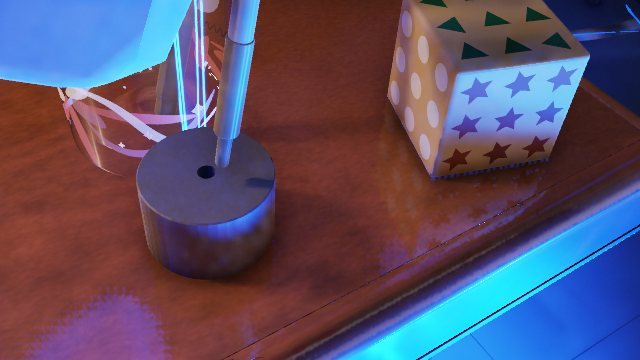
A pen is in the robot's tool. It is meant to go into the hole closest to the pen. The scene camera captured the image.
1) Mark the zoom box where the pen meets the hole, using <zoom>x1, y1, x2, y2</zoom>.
<zoom>170, 90, 290, 210</zoom>
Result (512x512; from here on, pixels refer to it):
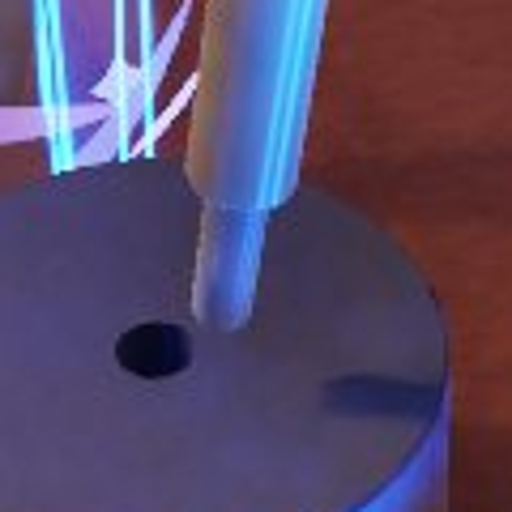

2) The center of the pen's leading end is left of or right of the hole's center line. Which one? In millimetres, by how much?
Right, 5.5 mm

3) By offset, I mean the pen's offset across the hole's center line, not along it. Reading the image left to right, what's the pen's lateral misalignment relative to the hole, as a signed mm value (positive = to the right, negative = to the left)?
+5.5 mm

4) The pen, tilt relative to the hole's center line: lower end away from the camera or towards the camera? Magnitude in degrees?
Towards, 3°

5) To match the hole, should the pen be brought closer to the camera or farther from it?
Farther

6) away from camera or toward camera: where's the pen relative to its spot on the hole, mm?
toward camera, 3.5 mm

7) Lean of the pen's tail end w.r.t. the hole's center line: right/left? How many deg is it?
Right, 9°

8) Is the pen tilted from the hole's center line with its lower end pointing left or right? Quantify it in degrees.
Left, 9°

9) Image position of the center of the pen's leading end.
x=220, y=313

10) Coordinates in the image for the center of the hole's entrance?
x=155, y=350

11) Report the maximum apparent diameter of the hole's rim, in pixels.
80 px

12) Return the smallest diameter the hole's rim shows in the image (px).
56 px

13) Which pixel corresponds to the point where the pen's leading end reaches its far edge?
x=218, y=293

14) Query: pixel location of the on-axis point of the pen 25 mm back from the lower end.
x=256, y=69

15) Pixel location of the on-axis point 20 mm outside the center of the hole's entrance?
x=141, y=173

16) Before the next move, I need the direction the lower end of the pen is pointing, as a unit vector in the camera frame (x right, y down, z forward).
[-0.20, 0.73, 0.65]

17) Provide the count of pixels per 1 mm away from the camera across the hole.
8.4

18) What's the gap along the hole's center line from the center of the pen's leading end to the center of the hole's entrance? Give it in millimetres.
7.3 mm

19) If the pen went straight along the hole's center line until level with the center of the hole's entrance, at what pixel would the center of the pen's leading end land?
x=223, y=375
